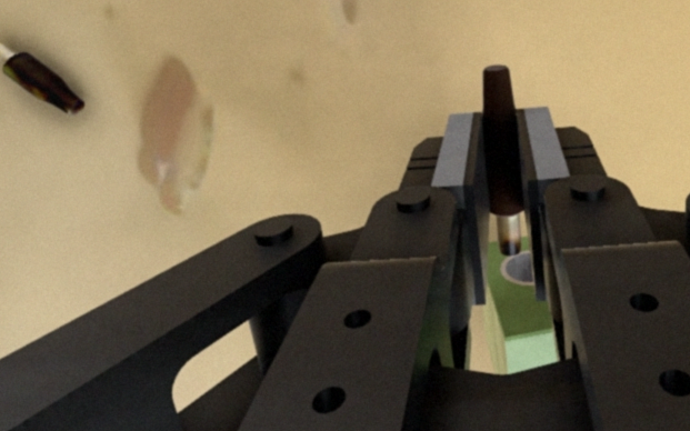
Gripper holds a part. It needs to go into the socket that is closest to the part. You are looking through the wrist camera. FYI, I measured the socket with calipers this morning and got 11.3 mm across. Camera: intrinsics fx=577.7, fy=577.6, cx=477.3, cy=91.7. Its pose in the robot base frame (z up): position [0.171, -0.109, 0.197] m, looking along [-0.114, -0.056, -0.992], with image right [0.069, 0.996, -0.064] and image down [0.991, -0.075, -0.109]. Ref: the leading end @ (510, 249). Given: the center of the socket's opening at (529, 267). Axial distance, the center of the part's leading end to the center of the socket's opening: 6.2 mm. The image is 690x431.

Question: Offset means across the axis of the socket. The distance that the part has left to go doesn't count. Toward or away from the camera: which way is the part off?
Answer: Toward the camera

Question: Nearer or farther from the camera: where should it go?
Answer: farther

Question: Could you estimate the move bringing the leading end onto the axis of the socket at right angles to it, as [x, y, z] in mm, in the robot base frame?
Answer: [-0.8, 4.1, -1.8]

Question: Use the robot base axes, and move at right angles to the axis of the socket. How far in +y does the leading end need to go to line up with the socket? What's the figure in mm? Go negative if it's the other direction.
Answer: 4.1

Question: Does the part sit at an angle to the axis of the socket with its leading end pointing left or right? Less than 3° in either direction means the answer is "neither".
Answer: neither

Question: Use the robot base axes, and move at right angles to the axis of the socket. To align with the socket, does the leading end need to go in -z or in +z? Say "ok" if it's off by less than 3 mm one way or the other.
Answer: ok

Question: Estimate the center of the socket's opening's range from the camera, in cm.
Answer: 14.2 cm

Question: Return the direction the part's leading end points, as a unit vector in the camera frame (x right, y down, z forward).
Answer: [0.09, 0.95, 0.30]

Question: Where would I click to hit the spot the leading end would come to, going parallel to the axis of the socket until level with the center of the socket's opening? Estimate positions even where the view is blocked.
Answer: (512, 273)

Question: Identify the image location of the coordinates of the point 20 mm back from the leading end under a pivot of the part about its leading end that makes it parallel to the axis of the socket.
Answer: (503, 170)
